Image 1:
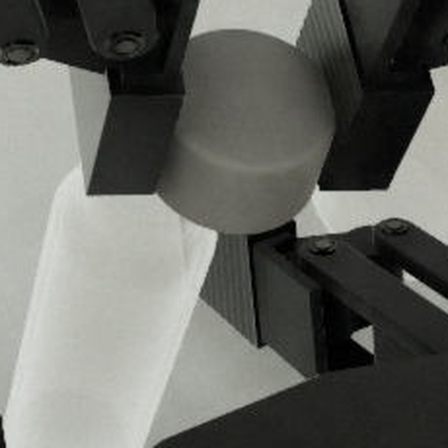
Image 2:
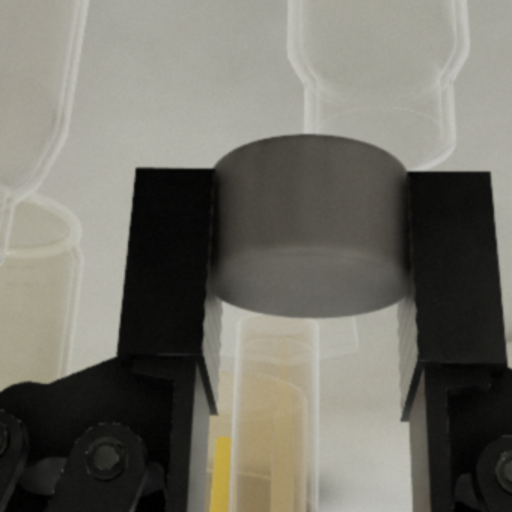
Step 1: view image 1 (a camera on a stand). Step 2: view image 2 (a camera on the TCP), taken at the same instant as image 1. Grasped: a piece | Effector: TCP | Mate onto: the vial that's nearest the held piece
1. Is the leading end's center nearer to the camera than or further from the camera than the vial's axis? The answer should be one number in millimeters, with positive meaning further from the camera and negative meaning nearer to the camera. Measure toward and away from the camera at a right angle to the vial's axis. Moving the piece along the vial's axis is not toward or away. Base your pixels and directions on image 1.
0
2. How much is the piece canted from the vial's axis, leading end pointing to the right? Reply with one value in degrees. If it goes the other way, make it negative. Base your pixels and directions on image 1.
0.9
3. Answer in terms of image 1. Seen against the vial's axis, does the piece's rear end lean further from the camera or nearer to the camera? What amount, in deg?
2.5° further
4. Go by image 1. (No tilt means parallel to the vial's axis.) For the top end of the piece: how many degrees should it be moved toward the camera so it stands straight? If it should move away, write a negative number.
+2.5°
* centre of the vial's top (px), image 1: [151, 160]
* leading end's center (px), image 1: [228, 162]
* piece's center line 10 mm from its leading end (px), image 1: [244, 108]
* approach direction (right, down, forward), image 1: [-0.08, 0.67, 0.74]
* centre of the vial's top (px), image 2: [380, 154]
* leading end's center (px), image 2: [308, 176]
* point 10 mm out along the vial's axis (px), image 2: [382, 240]
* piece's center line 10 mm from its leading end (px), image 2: [307, 268]
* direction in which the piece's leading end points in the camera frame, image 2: [0.05, -0.90, 0.43]
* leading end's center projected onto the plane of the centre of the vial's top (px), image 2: [309, 137]
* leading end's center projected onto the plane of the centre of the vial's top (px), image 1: [220, 185]
